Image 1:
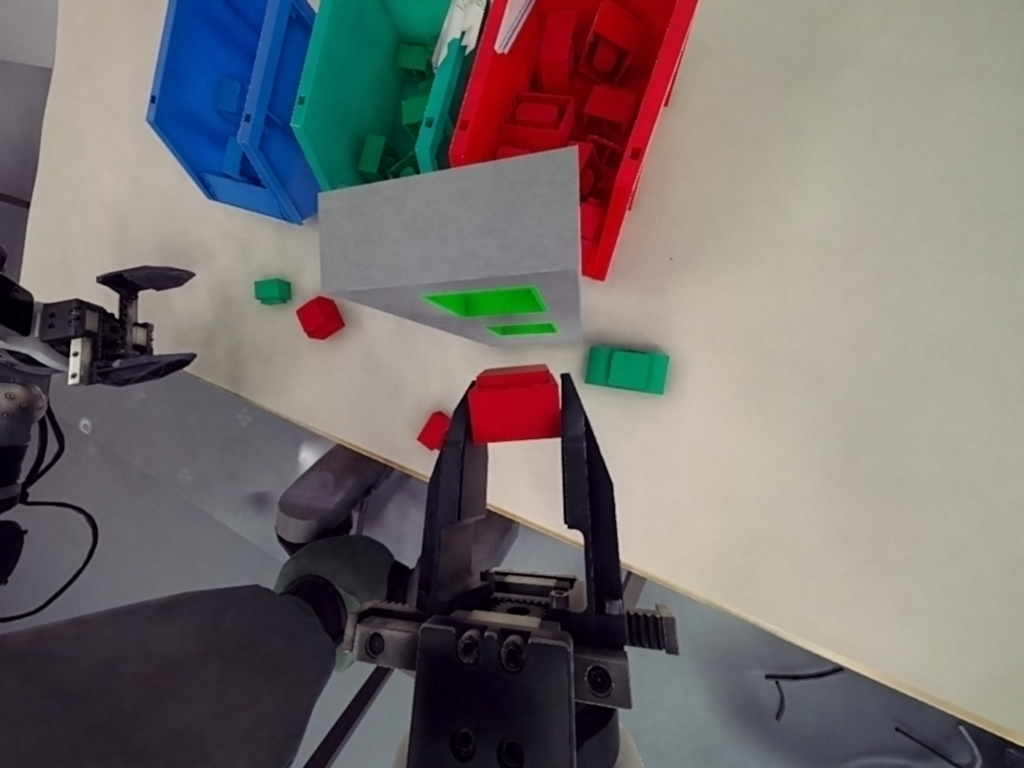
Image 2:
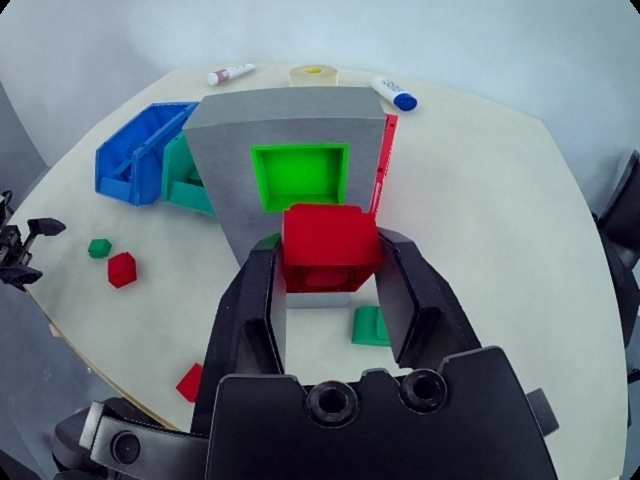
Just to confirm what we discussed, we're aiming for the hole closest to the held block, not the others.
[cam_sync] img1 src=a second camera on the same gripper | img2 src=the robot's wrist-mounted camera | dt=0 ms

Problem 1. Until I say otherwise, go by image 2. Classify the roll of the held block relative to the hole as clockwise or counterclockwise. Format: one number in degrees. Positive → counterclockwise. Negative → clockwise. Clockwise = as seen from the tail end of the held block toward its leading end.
-9

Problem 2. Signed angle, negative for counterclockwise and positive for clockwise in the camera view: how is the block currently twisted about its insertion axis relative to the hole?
9°

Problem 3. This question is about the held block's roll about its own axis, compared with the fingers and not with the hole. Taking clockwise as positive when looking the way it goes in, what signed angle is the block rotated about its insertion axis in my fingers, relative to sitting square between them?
10°

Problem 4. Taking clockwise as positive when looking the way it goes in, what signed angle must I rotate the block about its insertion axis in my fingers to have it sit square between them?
-10°

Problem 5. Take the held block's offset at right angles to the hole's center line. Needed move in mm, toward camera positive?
-1 mm

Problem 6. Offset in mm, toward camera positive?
1 mm

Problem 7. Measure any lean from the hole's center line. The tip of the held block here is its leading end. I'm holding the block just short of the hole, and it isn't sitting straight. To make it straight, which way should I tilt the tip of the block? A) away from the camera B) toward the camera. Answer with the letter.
A

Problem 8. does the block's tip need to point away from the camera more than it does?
yes
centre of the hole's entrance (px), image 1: [491, 305]
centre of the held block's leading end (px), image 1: [513, 369]
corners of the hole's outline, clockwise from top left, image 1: [426, 297], [529, 288], [543, 311], [465, 316]
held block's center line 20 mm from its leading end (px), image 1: [518, 419]
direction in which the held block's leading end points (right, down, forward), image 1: [-0.10, -0.98, -0.16]
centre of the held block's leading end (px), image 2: [321, 223]
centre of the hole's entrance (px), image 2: [301, 181]
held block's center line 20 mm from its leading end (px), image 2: [325, 271]
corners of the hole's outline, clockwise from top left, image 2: [255, 150], [343, 147], [339, 207], [267, 209]
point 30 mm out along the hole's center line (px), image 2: [299, 234]
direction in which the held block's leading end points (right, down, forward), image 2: [-0.06, -0.89, 0.46]
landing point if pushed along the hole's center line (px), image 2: [320, 179]
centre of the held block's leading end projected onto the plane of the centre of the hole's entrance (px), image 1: [512, 303]
